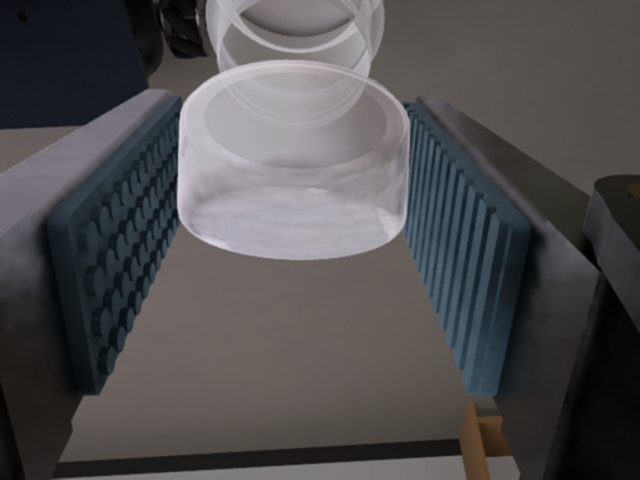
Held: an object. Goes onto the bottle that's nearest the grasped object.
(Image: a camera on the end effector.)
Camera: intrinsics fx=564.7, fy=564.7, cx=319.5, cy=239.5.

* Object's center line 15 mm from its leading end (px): (293, 201)
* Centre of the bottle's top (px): (294, 61)
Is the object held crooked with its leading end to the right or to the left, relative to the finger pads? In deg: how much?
1 degree right
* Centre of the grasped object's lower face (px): (295, 127)
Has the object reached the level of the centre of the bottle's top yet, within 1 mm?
No
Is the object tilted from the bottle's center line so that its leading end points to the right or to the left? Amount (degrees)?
1 degree right
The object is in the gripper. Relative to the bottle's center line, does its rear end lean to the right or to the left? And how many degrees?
1 degree left
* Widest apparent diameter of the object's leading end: 229 px
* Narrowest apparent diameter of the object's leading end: 121 px
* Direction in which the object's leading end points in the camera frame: [0.02, -0.94, 0.33]
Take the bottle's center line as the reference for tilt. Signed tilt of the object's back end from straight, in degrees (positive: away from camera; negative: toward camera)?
+23°
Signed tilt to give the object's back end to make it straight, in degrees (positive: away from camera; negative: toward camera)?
-23°
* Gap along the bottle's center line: 24 mm
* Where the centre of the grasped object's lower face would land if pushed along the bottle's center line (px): (296, 61)
